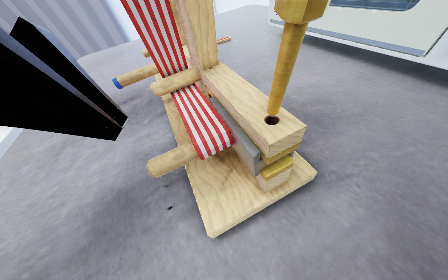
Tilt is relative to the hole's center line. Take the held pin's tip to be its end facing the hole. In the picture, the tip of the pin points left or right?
left
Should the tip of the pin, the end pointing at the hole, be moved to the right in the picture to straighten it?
Yes
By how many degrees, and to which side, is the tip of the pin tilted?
5.7° to the left
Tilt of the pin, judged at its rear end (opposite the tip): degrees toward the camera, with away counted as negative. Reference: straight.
13.7°
